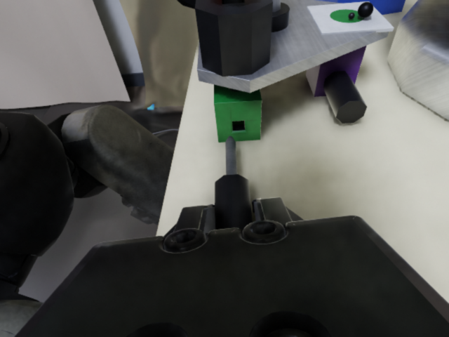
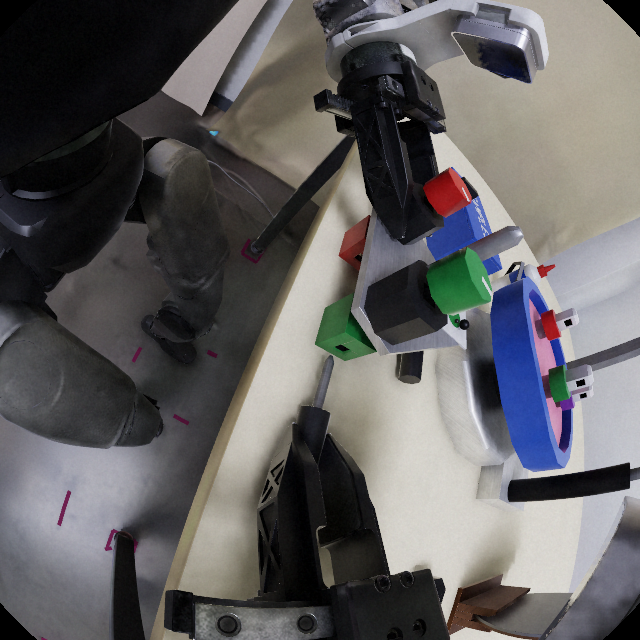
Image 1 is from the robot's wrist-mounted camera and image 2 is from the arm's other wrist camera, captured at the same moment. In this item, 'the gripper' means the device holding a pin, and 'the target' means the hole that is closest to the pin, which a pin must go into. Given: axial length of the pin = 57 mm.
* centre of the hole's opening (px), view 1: [238, 126]
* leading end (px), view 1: [230, 137]
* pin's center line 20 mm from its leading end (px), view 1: [231, 168]
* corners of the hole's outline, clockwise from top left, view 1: [232, 122], [244, 121], [245, 130], [233, 131]
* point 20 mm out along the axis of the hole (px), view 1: [240, 155]
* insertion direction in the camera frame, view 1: [-0.01, -0.75, 0.66]
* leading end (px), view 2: [331, 355]
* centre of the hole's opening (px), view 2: [341, 348]
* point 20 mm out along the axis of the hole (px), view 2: [333, 384]
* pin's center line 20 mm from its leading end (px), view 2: [321, 392]
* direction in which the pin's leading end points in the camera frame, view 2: [0.25, -0.83, 0.49]
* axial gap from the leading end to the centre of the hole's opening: 6 mm
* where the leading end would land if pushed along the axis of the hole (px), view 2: [333, 345]
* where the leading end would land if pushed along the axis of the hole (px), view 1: [230, 129]
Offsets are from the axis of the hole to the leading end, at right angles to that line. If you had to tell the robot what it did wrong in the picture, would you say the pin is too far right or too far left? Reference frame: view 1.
I'd say it's too far left.
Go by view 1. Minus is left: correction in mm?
4 mm
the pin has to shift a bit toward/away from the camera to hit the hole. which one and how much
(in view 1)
toward, 1 mm
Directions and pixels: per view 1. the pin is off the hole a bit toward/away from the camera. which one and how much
away, 1 mm
